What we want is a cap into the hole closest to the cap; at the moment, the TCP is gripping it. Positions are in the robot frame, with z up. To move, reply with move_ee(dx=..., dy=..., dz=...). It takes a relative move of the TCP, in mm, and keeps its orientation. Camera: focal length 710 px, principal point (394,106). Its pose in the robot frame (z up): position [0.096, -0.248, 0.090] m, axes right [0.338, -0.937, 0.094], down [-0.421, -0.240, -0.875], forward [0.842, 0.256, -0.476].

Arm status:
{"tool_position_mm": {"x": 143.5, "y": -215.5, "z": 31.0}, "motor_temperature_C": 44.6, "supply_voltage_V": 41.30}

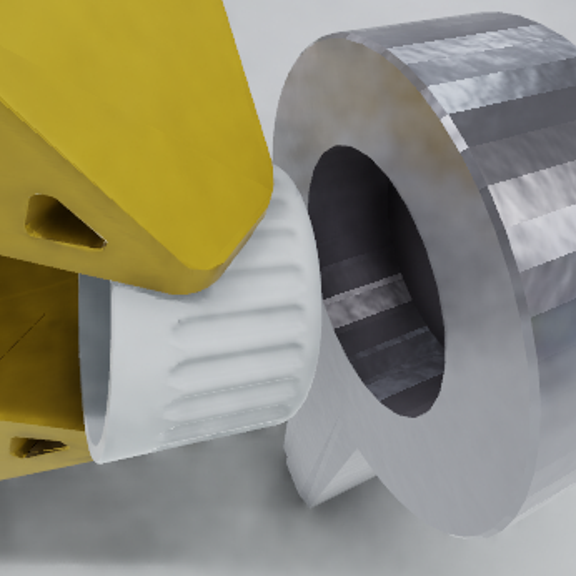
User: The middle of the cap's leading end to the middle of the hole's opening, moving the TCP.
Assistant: move_ee(dx=1.3, dy=-10.3, dz=4.2)
